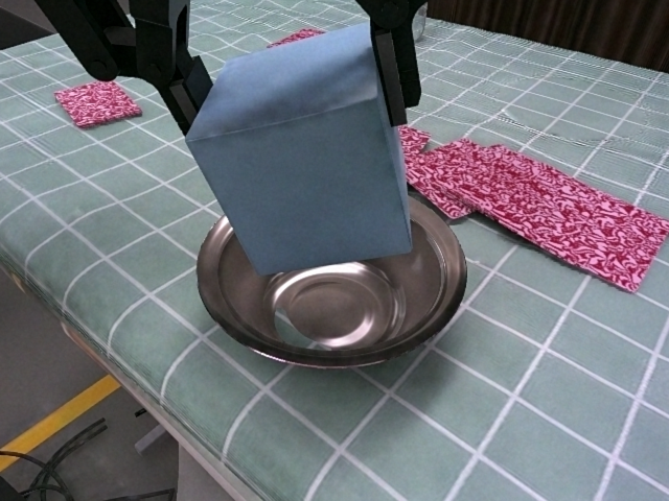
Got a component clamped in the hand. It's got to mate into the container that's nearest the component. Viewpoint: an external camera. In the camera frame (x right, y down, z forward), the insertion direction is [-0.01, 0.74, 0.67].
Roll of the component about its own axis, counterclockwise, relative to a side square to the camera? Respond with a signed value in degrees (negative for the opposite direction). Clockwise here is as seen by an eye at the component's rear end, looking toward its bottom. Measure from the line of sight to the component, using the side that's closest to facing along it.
-15
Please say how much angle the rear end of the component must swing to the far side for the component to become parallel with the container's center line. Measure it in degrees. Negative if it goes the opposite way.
1
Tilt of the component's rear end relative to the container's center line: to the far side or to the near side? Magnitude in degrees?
Near side, 1°
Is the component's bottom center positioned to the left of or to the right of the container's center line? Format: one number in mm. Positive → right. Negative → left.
2
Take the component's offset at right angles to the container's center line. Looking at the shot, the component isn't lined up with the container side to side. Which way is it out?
Right
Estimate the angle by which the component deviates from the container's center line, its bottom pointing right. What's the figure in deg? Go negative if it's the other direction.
16
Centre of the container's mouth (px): [331, 254]
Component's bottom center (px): [335, 212]
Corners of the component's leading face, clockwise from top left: [277, 182], [404, 156], [413, 253], [255, 277]
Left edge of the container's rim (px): [200, 252]
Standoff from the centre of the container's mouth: 26 mm
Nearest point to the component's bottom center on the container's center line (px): [331, 213]
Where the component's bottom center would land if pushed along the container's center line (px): [335, 253]
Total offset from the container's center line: 2 mm
